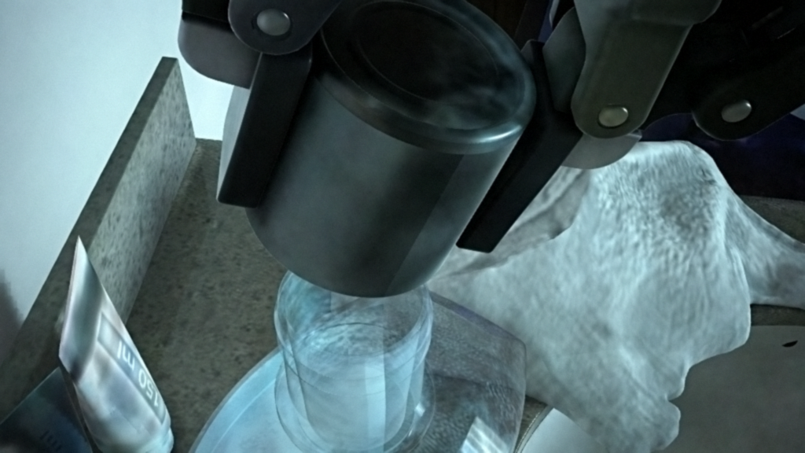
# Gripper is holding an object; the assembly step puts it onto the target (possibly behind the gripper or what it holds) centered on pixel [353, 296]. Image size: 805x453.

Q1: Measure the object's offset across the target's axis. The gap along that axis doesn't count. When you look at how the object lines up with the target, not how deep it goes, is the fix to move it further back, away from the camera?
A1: Yes
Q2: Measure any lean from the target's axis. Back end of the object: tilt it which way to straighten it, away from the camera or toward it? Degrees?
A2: Away from the camera, 2°
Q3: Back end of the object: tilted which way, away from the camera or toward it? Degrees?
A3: Toward the camera, 2°
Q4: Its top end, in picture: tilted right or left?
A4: right
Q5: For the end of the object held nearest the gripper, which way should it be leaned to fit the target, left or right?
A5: left
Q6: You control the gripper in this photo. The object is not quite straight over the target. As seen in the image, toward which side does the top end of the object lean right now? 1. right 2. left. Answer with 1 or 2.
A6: 1
